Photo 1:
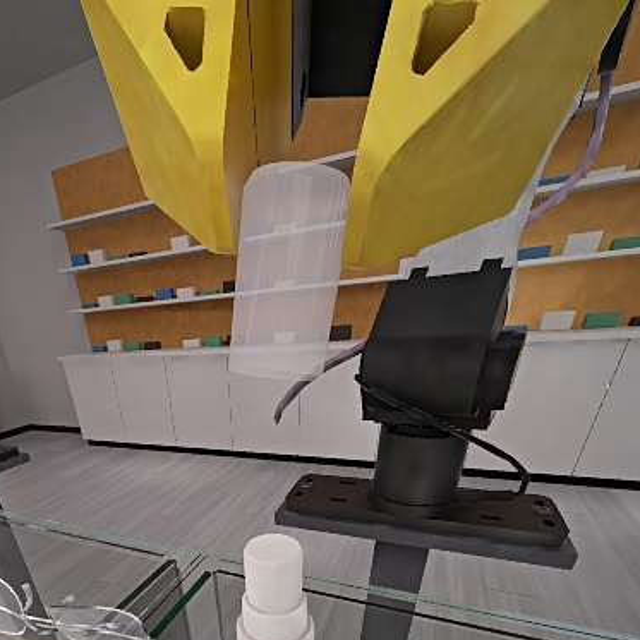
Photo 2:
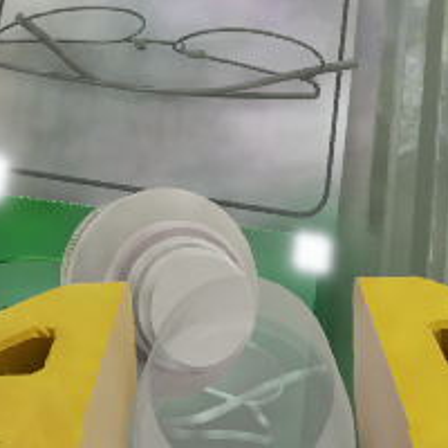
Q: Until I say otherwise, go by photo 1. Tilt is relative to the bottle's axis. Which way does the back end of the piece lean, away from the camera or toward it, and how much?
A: Away from the camera, 2 degrees.
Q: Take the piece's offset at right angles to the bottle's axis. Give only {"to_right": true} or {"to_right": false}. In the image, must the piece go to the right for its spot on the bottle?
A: {"to_right": false}
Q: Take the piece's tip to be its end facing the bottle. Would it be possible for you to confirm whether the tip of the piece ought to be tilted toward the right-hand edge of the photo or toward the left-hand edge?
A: It ought to be tilted toward the right-hand edge.
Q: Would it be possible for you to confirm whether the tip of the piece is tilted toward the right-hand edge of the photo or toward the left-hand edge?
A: It is tilted toward the left-hand edge.
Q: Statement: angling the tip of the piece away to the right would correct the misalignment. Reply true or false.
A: true
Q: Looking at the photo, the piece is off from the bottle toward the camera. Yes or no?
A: No
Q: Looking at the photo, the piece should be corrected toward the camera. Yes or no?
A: Yes
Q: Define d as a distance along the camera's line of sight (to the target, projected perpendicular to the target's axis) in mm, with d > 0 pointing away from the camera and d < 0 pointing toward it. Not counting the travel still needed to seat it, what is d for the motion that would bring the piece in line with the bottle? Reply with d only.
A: -3.6
